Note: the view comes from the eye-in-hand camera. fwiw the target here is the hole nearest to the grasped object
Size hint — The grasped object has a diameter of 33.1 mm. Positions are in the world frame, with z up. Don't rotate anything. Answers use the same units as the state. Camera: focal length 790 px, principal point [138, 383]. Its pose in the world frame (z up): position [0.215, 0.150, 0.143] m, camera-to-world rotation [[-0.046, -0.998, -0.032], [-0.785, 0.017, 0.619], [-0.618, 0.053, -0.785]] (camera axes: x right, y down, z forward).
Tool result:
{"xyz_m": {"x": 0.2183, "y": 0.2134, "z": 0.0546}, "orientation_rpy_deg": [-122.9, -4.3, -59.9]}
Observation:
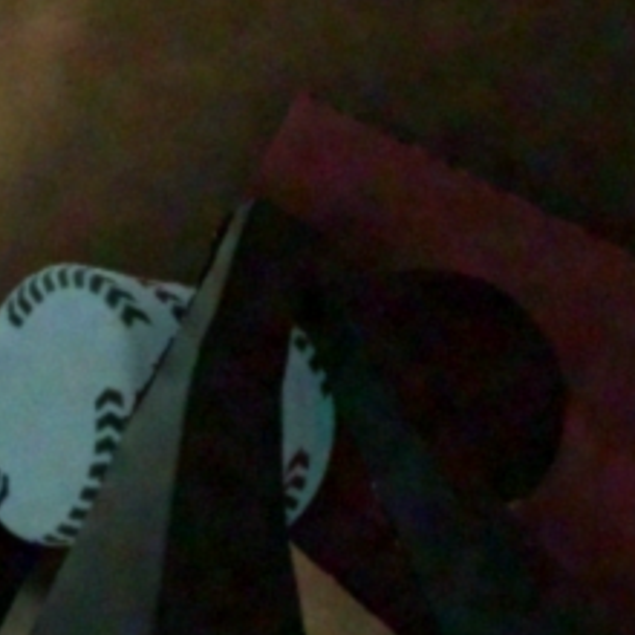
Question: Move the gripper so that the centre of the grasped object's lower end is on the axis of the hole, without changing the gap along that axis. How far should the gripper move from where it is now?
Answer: {"x": 0.0025, "y": -0.0222, "z": 0.0000}

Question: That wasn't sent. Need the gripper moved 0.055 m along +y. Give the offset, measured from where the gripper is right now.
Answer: {"x": 0.0000, "y": 0.0550, "z": 0.0000}
